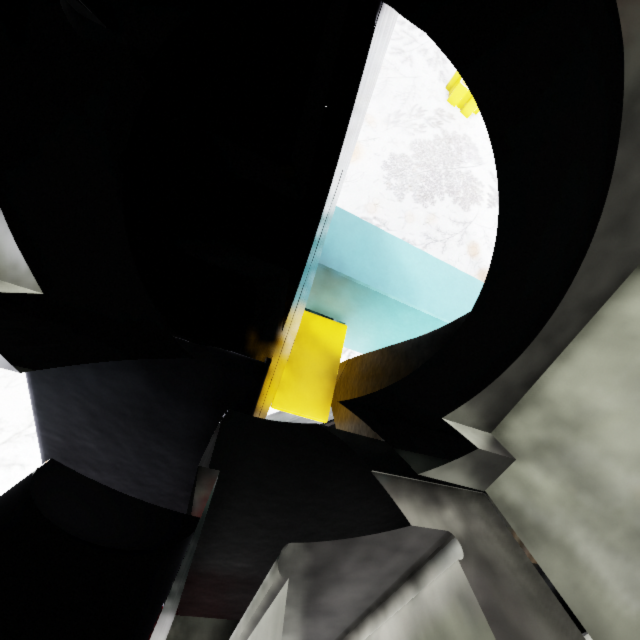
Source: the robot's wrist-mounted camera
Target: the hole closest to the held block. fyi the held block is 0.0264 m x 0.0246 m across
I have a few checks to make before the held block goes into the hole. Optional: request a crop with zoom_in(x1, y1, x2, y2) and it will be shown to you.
zoom_in(230, 260, 440, 470)
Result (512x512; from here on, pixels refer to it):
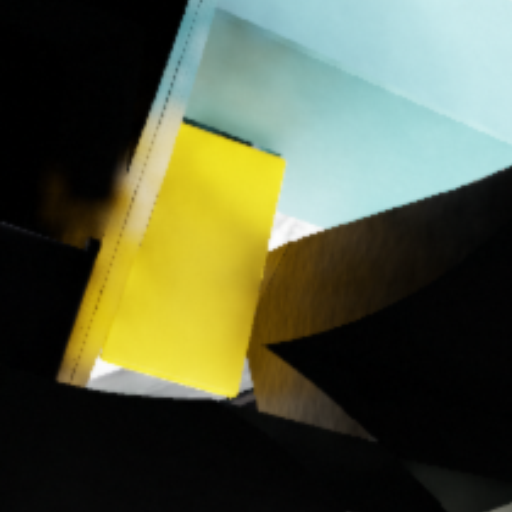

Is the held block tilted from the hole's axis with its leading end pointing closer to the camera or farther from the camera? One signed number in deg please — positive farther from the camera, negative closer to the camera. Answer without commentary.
-2

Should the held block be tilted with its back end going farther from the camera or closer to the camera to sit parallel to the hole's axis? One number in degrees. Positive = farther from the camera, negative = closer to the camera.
-2

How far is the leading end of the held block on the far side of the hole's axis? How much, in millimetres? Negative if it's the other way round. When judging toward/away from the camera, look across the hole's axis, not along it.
-4.1

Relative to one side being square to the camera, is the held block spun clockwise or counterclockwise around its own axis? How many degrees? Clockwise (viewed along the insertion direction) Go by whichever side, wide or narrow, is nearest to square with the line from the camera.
Clockwise, 8°
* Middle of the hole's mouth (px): (213, 154)
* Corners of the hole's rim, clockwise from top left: (175, 113), (282, 154), (242, 186), (153, 153)
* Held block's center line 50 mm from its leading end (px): (160, 374)
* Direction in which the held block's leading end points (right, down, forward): [0.25, -0.87, 0.43]
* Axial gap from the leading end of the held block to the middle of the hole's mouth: 2.6 mm
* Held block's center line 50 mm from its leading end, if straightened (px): (163, 375)
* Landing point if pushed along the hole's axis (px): (223, 149)
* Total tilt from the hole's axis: 2°
